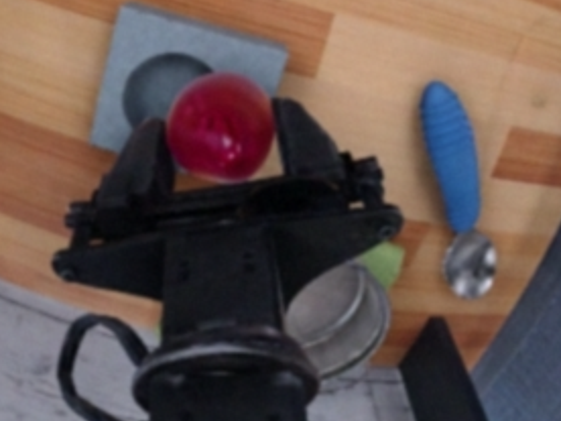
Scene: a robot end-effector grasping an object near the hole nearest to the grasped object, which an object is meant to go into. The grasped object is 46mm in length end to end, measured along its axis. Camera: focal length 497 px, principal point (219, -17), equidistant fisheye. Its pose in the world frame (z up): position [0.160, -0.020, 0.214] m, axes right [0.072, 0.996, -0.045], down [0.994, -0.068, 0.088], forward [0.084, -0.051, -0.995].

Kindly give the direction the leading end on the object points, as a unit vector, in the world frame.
[0.10, -0.02, -1.00]

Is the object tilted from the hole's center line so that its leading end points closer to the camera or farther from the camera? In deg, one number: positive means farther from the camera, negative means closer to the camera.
5.7

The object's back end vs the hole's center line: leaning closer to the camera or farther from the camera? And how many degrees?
5.7° closer

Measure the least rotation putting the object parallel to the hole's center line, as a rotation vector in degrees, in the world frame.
[1, 6, 0]
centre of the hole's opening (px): (173, 103)
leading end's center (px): (222, 121)
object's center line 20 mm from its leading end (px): (220, 136)
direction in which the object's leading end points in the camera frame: [0.03, 0.01, 1.00]
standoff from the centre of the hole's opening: 5.5 mm
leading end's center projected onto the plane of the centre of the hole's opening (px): (222, 117)
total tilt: 5.7°
